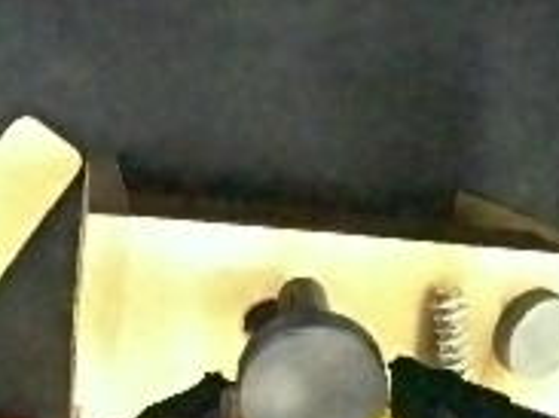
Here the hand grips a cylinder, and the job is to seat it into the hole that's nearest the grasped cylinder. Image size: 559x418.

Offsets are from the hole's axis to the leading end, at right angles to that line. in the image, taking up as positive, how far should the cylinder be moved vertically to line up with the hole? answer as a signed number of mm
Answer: -12 mm

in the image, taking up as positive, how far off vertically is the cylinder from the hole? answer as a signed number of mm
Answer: +12 mm

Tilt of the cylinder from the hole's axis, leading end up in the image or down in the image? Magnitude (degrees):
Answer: Up, 1°

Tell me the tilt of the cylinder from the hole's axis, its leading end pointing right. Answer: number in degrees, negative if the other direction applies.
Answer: 16

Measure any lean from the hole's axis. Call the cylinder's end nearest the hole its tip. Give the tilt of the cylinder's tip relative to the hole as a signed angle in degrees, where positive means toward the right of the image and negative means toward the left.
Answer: +16°
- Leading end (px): (302, 299)
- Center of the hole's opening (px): (269, 324)
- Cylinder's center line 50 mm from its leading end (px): (311, 387)
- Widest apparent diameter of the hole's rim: 54 px
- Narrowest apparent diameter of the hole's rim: 48 px
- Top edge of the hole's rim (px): (268, 299)
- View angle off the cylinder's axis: 22°
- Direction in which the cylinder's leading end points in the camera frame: [-0.02, -0.30, 0.96]
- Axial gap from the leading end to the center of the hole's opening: 1.1 cm
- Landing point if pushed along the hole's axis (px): (290, 286)
